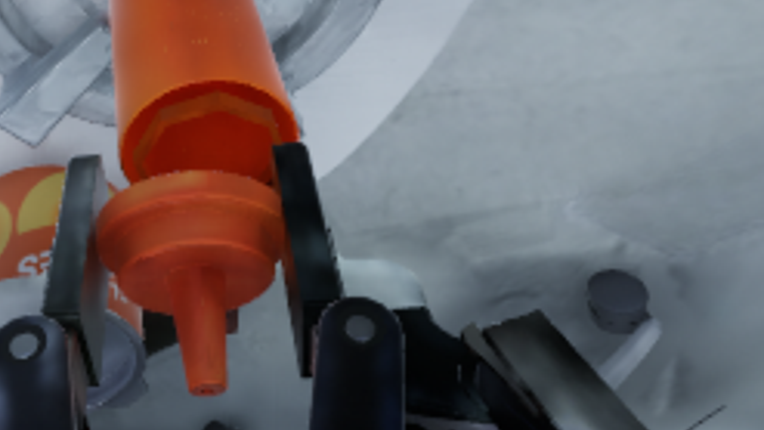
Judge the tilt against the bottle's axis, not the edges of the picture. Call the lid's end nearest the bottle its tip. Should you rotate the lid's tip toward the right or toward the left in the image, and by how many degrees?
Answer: Toward the left, 4.1°
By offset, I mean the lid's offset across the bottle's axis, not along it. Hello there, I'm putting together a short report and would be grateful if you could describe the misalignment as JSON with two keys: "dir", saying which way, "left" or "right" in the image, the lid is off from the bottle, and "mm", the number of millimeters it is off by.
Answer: {"dir": "left", "mm": 5.4}
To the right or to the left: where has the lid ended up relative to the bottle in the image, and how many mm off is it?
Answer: To the left, 5.4 mm
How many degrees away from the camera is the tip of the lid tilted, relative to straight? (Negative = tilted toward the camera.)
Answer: -13.0°
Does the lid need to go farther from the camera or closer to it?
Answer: Closer to the camera, by 5.1 mm.
